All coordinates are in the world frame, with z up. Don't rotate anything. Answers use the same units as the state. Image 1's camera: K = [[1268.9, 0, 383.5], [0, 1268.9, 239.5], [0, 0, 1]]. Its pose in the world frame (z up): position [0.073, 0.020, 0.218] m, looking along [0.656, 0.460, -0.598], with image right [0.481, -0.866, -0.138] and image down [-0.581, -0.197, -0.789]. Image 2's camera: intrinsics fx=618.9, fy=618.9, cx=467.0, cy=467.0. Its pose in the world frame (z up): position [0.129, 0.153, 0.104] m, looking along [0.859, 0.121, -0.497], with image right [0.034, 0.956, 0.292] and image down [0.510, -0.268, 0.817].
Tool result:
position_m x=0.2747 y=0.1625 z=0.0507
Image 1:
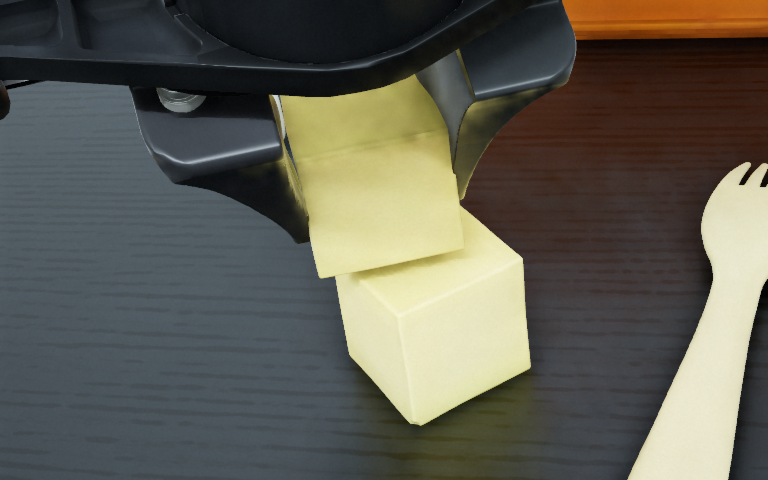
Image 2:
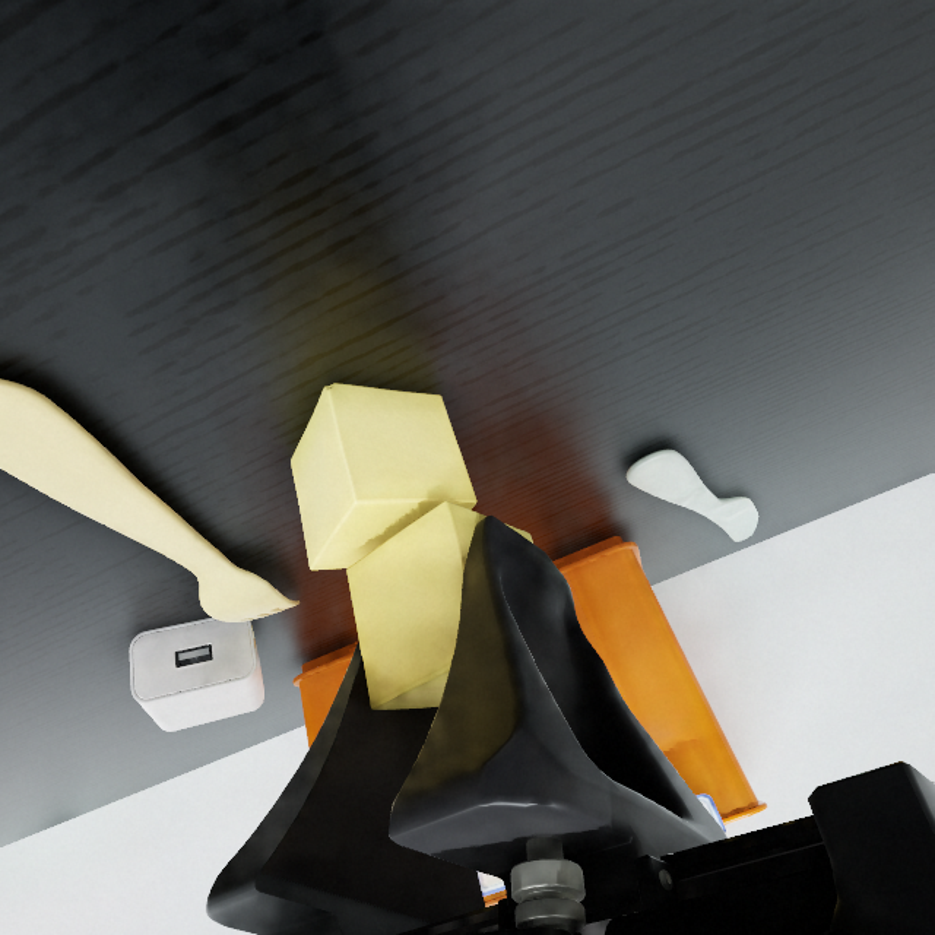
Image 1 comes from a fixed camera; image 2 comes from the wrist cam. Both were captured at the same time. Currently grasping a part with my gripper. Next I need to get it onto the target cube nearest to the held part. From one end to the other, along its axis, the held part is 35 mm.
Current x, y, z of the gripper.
x=0.2747 y=0.1625 z=0.0507

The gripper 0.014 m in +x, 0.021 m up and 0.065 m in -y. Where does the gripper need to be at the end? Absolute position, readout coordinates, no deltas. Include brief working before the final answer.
Now at x=0.2747 y=0.1625 z=0.0507
Move by x=0.0140 y=-0.0650 z=0.0210
x: 0.2747 + 0.0140 = 0.2887
y: 0.1625 - 0.0650 = 0.0975
z: 0.0507 + 0.0210 = 0.0717
=> x=0.2887 y=0.0975 z=0.0717
